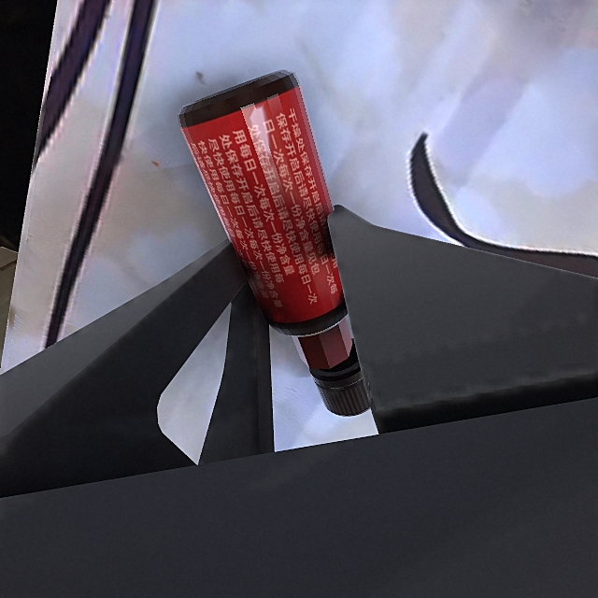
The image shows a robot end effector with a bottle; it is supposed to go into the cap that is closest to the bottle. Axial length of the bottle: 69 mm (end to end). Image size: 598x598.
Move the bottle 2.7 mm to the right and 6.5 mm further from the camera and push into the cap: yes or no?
No. Swing the bottle's tail end 6° further from the camera, pivoting on its leading end. Then make that move, and slide it straight in.

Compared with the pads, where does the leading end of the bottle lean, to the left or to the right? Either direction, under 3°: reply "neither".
neither

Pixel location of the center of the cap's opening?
(338, 356)

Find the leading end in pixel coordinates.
(326, 350)

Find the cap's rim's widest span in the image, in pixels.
49

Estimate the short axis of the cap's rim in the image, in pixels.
28

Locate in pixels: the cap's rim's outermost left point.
(315, 364)

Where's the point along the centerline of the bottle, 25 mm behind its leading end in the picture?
(300, 276)

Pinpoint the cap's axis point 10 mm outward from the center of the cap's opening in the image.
(328, 329)

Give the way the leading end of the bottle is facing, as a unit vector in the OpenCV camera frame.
[0.30, 0.81, 0.51]

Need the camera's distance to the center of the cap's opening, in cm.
12.2 cm

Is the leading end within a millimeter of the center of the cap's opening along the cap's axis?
no

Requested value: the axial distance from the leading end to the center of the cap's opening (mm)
7.7

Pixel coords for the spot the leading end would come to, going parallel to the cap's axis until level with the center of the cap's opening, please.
(334, 371)

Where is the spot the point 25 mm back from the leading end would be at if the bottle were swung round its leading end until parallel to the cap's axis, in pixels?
(296, 273)

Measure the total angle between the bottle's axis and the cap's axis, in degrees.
6
